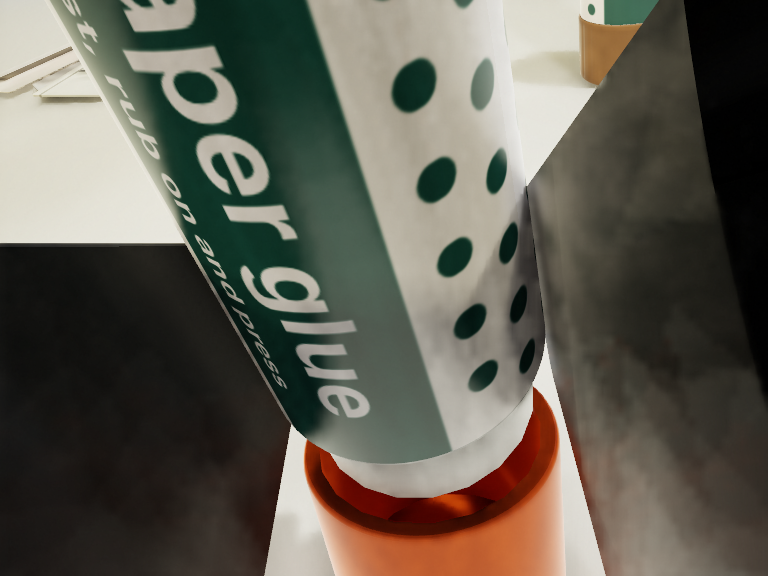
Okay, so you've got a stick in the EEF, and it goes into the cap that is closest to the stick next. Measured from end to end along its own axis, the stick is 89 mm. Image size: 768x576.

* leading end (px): [424, 398]
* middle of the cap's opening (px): [428, 435]
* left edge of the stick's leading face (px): [319, 422]
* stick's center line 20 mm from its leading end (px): [382, 276]
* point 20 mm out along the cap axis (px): [402, 287]
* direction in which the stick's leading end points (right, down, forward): [0.22, 0.65, 0.72]
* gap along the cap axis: 5.3 mm
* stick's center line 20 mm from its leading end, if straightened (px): [397, 240]
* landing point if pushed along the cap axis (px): [430, 434]
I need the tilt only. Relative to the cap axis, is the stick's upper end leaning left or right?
left
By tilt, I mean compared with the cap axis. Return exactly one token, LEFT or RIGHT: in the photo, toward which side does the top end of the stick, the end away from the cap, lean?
LEFT
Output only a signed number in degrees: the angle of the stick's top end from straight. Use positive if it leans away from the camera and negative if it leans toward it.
-14
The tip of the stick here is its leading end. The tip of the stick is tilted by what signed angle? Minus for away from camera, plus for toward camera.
-14°
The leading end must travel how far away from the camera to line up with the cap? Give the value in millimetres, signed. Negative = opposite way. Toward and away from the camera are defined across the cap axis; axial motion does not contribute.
0.0
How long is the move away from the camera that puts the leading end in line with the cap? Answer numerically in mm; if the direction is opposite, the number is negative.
0.0
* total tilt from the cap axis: 15 degrees
